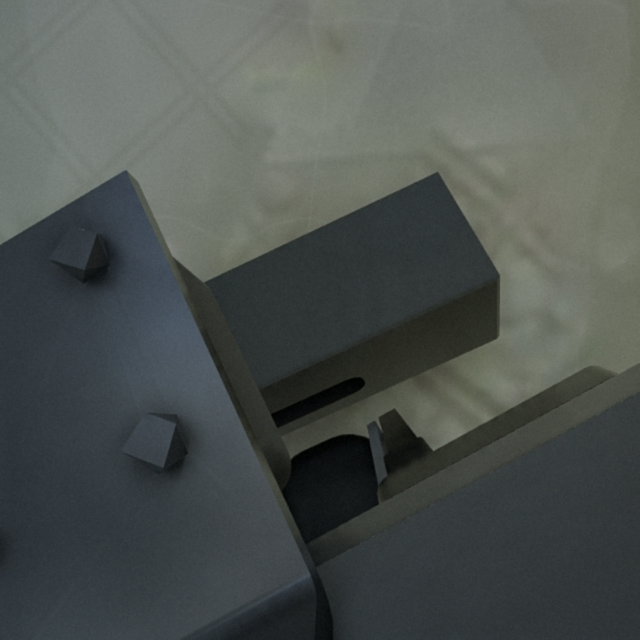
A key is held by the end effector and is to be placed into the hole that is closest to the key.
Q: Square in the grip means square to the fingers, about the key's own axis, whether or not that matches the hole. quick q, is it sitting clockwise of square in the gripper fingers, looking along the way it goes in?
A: yes
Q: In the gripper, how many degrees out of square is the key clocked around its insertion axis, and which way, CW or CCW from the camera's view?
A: 5.4° CW
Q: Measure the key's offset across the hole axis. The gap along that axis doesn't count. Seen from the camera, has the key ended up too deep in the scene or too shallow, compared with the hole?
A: Too deep
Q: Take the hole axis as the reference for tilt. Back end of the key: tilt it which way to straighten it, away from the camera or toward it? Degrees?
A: Away from the camera, 4.9°
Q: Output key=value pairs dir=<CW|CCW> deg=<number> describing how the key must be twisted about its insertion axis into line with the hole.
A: dir=CCW deg=3.0
